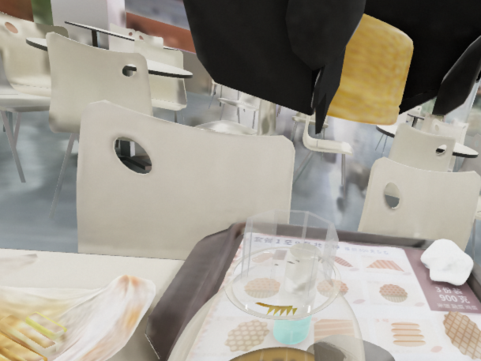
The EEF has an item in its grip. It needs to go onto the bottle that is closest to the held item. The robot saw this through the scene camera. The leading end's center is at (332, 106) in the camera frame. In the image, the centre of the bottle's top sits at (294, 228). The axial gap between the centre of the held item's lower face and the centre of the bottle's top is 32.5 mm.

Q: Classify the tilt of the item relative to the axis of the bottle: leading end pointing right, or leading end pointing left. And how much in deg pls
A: 0°
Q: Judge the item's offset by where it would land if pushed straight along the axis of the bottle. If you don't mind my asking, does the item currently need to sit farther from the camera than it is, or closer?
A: farther
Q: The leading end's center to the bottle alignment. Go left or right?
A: left
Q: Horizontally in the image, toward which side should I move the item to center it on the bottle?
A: The left.
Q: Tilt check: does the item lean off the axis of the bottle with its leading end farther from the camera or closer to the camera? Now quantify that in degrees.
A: 1° farther
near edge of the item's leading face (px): (332, 117)
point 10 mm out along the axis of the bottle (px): (299, 193)
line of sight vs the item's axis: 83°
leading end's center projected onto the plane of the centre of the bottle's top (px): (310, 233)
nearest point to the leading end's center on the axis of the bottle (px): (313, 100)
